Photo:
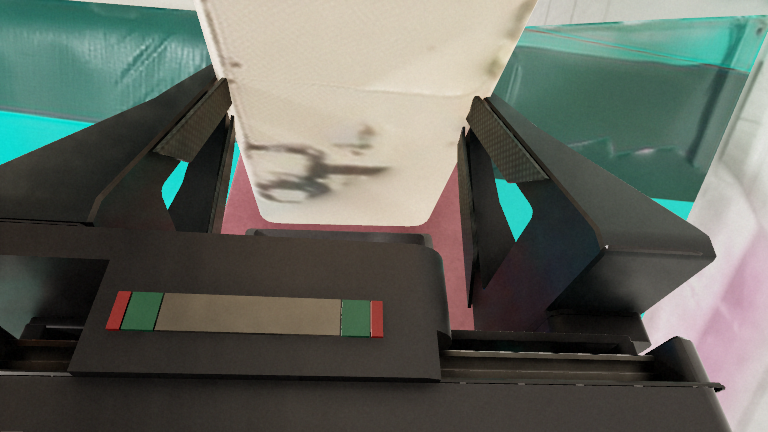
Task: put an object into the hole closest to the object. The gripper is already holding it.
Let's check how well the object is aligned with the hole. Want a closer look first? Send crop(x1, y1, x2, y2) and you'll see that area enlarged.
crop(160, 0, 540, 380)
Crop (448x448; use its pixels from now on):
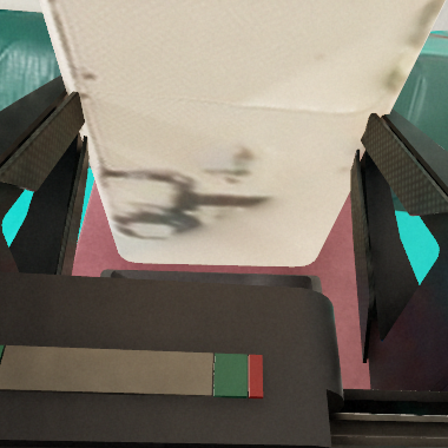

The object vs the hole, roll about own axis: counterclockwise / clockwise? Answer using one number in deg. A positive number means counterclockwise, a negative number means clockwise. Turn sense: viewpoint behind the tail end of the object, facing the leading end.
1

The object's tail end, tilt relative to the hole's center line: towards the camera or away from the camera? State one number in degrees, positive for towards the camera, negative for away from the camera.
18

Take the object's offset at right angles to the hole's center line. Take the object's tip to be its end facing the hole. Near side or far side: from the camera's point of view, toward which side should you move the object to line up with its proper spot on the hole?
Near side

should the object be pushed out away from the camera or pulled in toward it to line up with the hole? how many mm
pulled in toward the camera, 4.4 mm
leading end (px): (219, 259)
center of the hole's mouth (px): (212, 283)
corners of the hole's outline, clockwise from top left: (111, 270), (310, 276), (313, 296), (107, 290)
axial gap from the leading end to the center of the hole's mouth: 0.85 cm
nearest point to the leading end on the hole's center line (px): (213, 267)
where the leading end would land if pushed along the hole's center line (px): (218, 274)
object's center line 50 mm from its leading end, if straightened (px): (226, 143)
